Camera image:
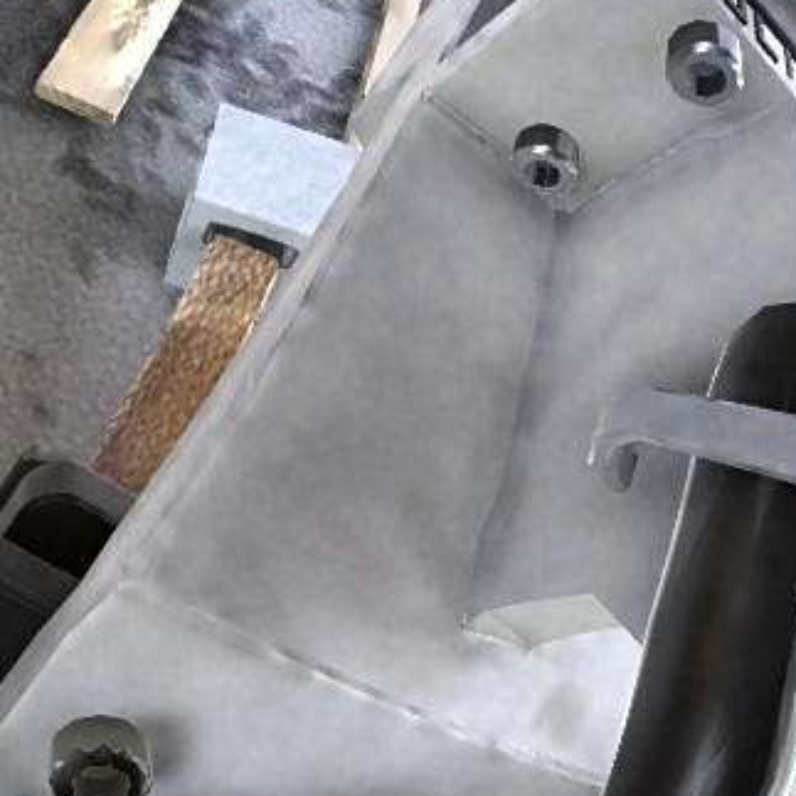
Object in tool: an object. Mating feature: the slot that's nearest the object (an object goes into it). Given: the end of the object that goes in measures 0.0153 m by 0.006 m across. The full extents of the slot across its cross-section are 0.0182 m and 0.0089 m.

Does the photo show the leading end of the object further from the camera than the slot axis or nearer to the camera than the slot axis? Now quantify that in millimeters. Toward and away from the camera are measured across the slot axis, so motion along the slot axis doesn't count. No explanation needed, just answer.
Nearer, 0.2 mm
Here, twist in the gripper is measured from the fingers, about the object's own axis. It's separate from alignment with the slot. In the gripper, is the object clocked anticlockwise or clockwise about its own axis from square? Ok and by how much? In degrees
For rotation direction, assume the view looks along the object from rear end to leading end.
Anticlockwise, 22°
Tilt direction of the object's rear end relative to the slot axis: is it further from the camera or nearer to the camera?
Further
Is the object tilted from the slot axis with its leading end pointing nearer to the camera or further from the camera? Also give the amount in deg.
Nearer, 7°
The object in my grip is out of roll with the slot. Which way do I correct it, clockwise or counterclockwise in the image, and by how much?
Clockwise, by 10°.
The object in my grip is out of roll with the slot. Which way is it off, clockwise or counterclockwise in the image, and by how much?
Counterclockwise, by 10°.
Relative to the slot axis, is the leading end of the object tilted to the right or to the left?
Right
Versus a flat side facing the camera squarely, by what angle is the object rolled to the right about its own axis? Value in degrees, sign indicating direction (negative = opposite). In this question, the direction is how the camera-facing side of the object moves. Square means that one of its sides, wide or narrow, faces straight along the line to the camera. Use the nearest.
-8
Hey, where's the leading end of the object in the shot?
(247, 252)
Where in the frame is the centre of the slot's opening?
(250, 245)
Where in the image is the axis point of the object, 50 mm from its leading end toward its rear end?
(138, 461)
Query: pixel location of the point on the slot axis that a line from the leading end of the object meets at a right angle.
(248, 253)
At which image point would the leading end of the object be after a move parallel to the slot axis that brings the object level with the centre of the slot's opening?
(249, 244)
